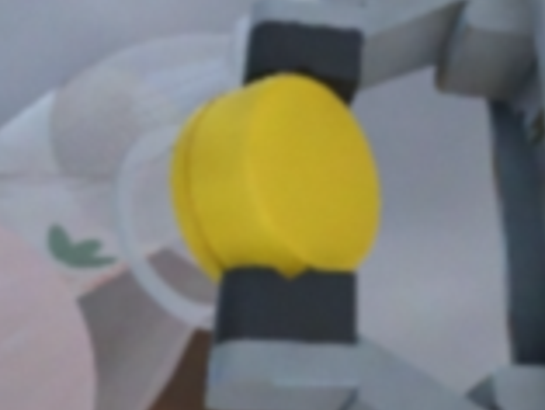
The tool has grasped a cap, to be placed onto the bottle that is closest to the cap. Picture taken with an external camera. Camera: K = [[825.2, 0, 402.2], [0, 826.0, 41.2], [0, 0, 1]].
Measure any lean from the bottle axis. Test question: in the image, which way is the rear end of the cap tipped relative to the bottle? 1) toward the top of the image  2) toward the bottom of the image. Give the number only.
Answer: 2
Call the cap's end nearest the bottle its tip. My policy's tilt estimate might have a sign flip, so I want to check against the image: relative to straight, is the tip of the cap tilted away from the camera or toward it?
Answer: The tip is tilted away from the camera.
